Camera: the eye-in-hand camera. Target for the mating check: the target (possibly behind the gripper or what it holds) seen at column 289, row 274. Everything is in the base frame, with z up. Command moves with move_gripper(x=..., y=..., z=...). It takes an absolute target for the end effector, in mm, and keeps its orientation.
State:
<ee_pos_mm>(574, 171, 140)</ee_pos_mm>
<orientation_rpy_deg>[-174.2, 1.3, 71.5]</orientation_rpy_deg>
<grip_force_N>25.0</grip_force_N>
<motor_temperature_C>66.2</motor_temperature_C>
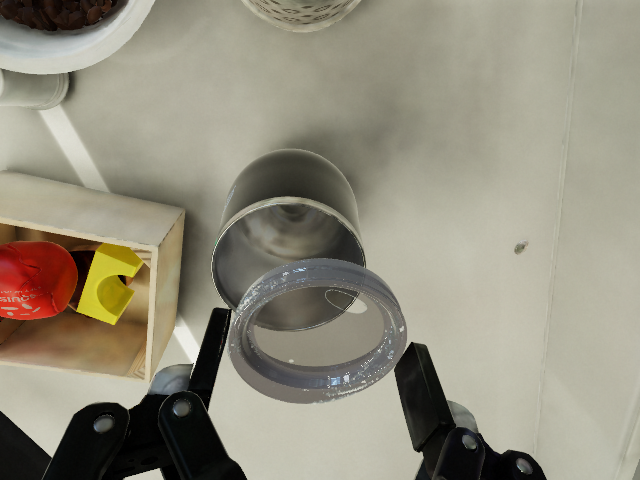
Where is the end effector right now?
(574, 171, 140)

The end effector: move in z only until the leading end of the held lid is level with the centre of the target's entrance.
move_gripper(x=574, y=171, z=116)

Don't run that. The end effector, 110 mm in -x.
move_gripper(x=464, y=171, z=140)
